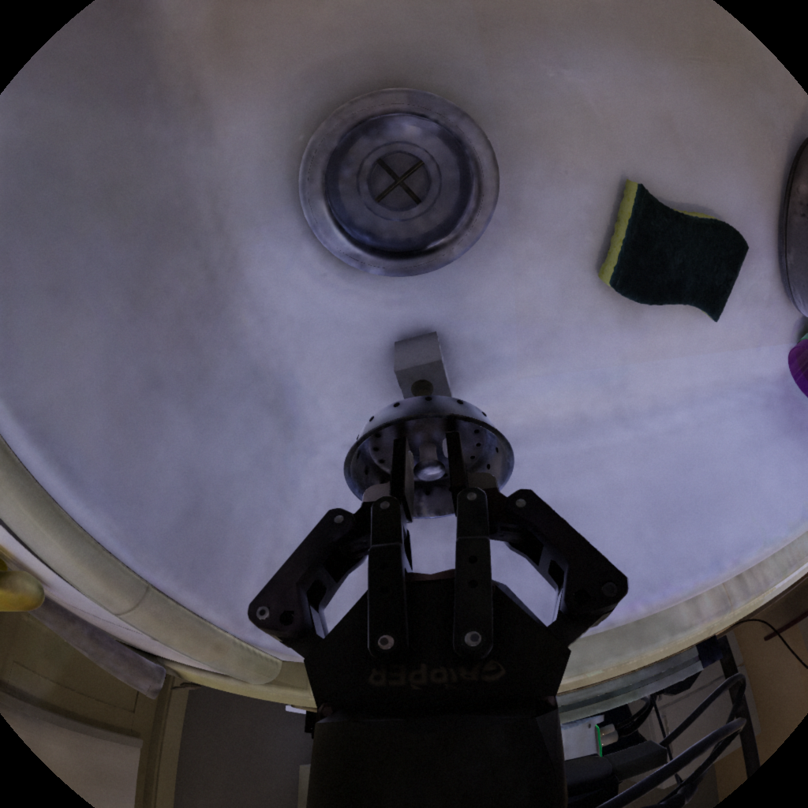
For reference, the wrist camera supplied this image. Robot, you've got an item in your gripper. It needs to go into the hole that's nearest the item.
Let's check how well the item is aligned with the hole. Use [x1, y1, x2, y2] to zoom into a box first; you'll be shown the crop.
[360, 340, 460, 440]
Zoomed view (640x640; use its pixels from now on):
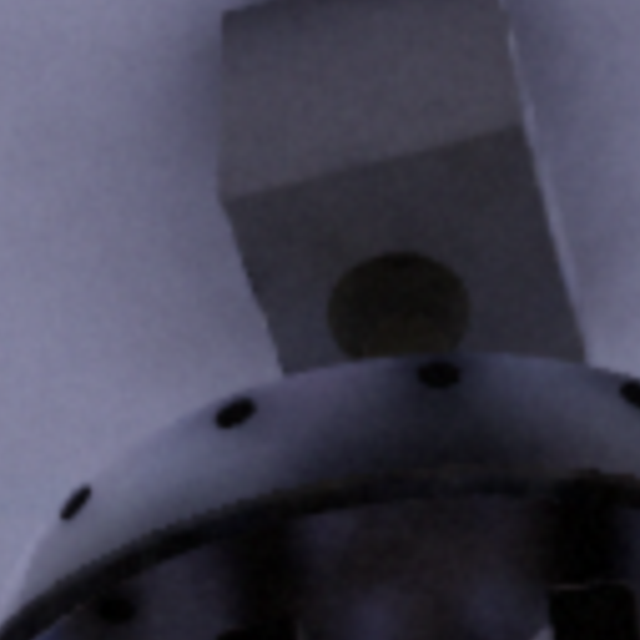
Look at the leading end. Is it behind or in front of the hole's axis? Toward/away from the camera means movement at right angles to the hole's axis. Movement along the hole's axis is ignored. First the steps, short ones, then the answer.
Leading end at (404, 339), hole at (399, 313)
Gap along the axis ≈ 1.5 mm
Pushed straight in, it lands at (403, 330)
Its miss has a component of 17.8 px away from the viewer
Scale that way ≈ 8.59 px/mm
Offset = 17.8 / 8.59 = 2.1 mm
So: behind
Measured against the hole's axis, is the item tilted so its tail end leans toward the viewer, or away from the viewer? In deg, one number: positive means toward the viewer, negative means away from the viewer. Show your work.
If it were straight, the item would be seen about 36° from end-on
It's seen about 40° from end-on
Its tail end leans 40 - 36 = 4° away from the viewer, so its leading end points toward the viewer
So: -4
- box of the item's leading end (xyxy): [363, 307, 445, 371]
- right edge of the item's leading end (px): (445, 336)
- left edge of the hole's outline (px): (326, 319)
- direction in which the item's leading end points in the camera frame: [-0.01, -0.66, 0.75]
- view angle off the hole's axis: 36°
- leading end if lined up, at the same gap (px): (399, 322)
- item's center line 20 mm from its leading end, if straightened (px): (416, 476)
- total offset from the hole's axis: 2.1 mm
